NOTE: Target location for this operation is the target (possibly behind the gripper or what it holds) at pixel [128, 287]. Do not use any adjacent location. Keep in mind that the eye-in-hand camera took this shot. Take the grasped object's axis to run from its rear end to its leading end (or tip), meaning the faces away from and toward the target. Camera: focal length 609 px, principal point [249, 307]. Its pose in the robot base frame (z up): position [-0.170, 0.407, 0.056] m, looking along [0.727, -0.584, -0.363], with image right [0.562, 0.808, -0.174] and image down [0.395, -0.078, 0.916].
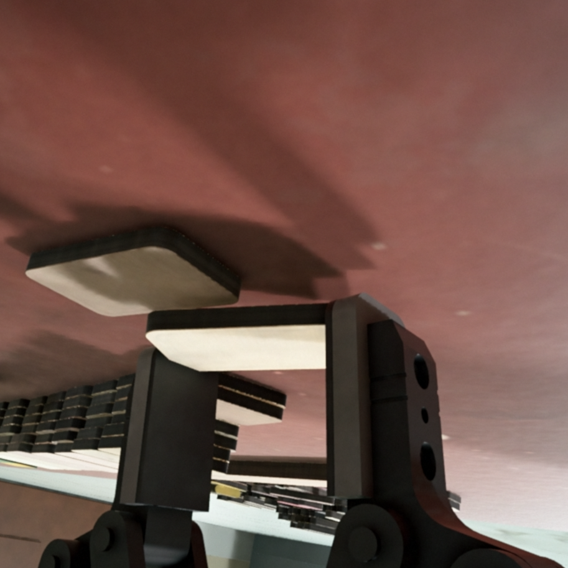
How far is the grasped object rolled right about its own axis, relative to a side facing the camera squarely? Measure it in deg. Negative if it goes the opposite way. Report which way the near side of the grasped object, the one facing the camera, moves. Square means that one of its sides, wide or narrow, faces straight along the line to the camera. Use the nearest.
-11.8

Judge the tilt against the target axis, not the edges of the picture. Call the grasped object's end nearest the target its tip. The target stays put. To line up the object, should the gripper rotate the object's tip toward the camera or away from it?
Rotate the tip 2.6° toward the camera.

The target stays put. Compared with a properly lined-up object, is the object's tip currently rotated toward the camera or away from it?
The tip is rotated 2.6° away from the camera.

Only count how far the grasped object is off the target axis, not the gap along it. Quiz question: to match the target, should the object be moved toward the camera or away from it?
Away from it

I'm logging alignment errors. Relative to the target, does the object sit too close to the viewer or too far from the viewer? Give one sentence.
It sits too close to the viewer.

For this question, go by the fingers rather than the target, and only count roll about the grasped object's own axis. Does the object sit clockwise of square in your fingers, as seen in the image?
Yes

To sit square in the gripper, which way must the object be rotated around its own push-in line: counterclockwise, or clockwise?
It must be rotated counterclockwise, by 26.6 degrees.

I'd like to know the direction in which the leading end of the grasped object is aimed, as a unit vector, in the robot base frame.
[-0.05, -0.12, -0.99]

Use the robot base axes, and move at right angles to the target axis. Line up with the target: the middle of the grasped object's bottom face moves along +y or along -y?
-y

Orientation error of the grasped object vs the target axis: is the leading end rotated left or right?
left

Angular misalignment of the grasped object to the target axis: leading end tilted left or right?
left

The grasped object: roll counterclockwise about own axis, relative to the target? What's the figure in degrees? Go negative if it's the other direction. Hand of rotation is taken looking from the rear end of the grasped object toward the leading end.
-22.5

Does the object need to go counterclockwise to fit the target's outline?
Yes
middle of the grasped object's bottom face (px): [263, 330]
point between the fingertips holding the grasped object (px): [263, 353]
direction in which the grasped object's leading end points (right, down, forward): [0.05, -0.92, 0.39]
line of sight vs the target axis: 69.5°
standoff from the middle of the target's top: 5.0 mm
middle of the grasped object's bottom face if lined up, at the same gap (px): [123, 307]
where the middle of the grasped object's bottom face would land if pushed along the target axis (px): [267, 310]
